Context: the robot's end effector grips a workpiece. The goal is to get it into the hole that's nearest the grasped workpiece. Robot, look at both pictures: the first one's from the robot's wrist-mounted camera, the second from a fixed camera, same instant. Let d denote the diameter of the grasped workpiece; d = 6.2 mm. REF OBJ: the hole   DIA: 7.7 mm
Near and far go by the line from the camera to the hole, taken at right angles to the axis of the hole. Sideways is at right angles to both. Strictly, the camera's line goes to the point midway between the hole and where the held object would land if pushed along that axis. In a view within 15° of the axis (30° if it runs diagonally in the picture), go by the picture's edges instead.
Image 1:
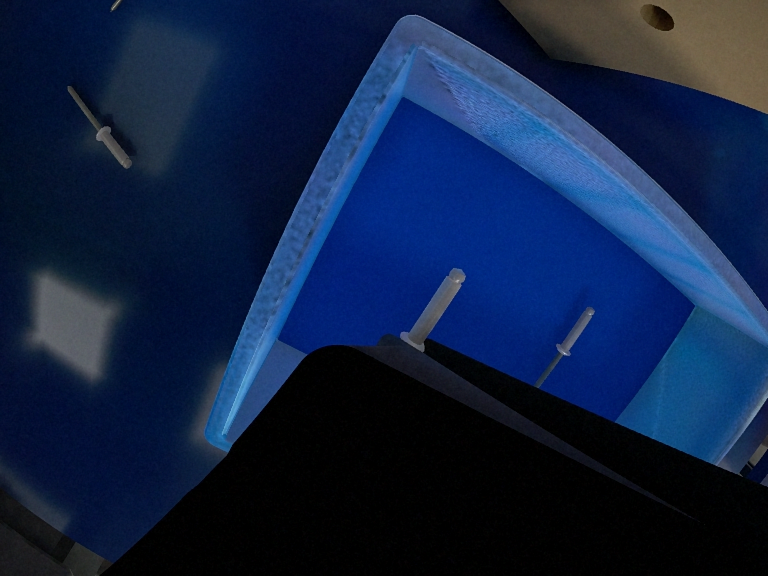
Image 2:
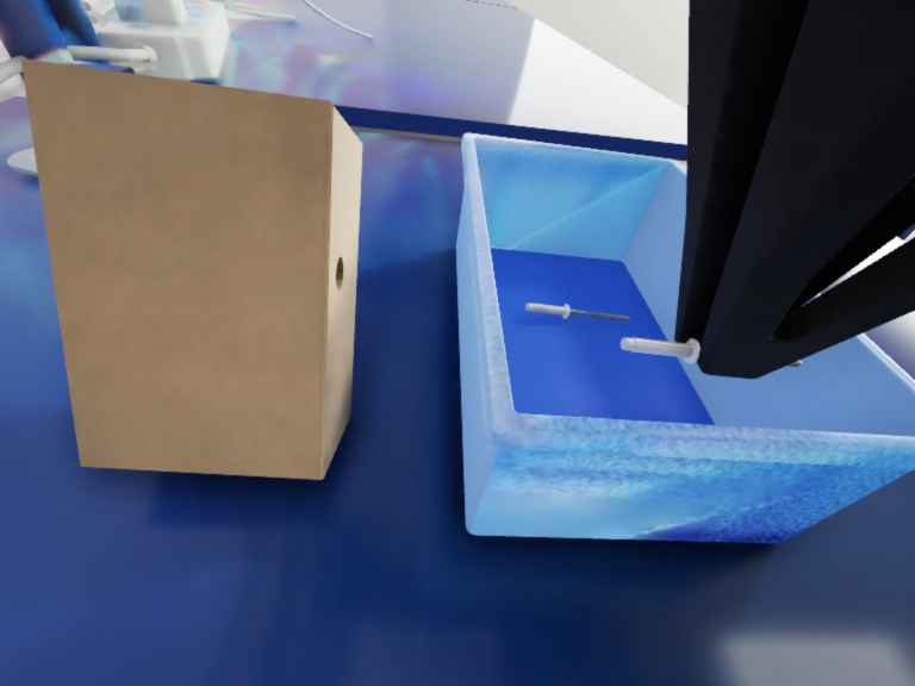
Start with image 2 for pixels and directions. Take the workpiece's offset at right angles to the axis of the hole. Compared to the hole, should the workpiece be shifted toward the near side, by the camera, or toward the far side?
Toward the far side, 2 mm.

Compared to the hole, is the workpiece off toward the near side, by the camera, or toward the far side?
Toward the near side, 2 mm.

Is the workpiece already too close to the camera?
Yes

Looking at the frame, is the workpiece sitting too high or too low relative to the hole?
Too low

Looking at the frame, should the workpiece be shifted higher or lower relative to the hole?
Higher

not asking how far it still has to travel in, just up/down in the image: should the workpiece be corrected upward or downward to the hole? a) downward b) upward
b
